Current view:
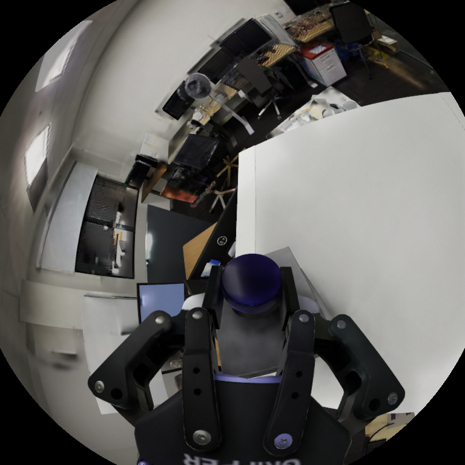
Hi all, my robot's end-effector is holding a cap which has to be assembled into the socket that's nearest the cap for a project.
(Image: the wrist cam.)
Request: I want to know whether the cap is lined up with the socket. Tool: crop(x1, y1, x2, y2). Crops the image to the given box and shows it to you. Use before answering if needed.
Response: crop(190, 240, 310, 360)
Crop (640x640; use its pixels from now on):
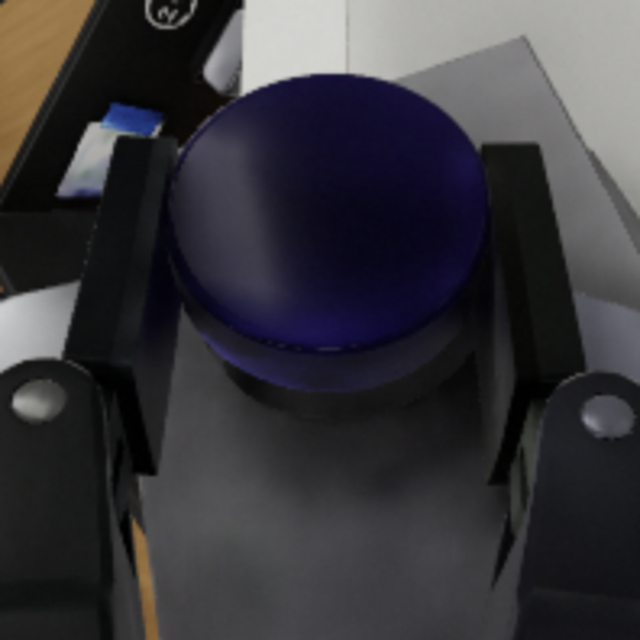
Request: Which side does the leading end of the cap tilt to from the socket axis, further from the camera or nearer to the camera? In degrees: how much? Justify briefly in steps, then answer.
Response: Leading end at (328,253)
10 mm back along its center line: (328,219)
If it were straight, that would be at (312,213)
The difference has a component of 9.5 px nearer to the camera
At about 6.39 px/mm, that's 9.5 / 6.39 = 1.5 mm
Its back end leans asin(1.5 / 10) = 9° that way, so its leading end points further from the camera
=> 9 degrees further
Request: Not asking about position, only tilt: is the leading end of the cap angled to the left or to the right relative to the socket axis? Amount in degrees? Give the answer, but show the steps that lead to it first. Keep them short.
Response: Leading end at (328,253)
10 mm back along its center line: (328,219)
If it were straight, that would be at (312,213)
The difference has a component of 13.4 px to the right
At about 7.98 px/mm, that's 13.4 / 7.98 = 1.7 mm
Its back end leans asin(1.7 / 10) = 10° that way, so its leading end points to the left
=> 10 degrees left
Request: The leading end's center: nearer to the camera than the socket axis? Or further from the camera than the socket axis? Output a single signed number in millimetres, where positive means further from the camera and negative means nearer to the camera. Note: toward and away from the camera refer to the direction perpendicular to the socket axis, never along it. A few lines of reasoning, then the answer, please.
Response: Leading end at (328,253), socket at (345,283)
Gap along the axis ≈ 8.9 mm
Pushed straight in, it lands at (340,285)
Its miss has a component of 0.0 px nearer to the camera
Scale that way ≈ 5.93 px/mm
Offset = 0.0 / 5.93 = 0.0 mm
=> 0.0
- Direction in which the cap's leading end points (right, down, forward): [0.08, 0.69, 0.72]
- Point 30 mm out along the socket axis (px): (298,160)
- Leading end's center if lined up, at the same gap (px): (333,251)
